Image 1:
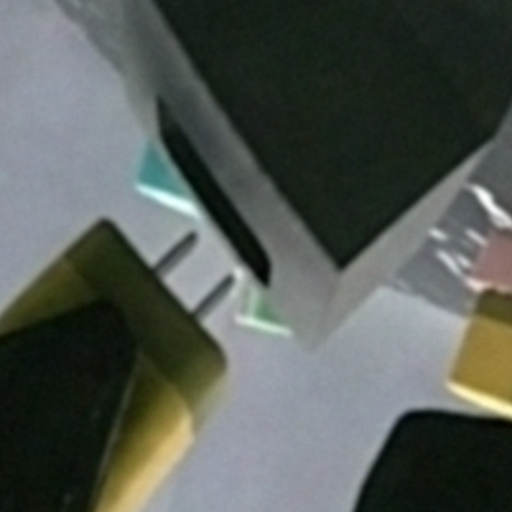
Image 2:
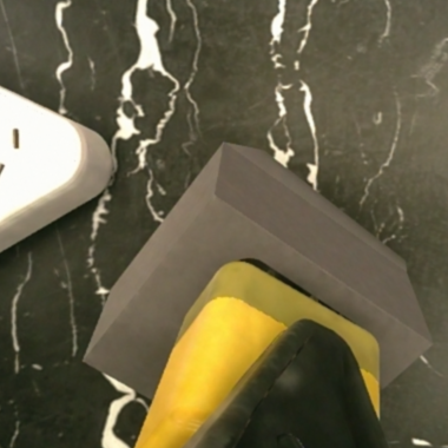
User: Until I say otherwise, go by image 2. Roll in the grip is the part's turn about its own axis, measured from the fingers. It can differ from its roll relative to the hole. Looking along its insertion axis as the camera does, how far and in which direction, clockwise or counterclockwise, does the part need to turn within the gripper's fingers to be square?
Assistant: It needs to turn 8° clockwise in the fingers.
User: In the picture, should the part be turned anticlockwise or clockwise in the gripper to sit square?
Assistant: clockwise
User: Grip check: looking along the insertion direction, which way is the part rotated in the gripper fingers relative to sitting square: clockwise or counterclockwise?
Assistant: Counterclockwise
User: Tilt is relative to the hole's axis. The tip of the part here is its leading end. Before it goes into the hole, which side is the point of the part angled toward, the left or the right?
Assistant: It's angled toward the right.
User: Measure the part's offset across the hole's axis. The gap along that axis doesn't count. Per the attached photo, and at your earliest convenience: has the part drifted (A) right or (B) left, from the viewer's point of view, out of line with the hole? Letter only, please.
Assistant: A
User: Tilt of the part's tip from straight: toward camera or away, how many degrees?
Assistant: Toward, 5°
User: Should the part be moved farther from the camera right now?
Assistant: Yes
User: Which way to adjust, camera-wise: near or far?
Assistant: Far.
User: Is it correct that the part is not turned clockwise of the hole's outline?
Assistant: Yes
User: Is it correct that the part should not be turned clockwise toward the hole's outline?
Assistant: No
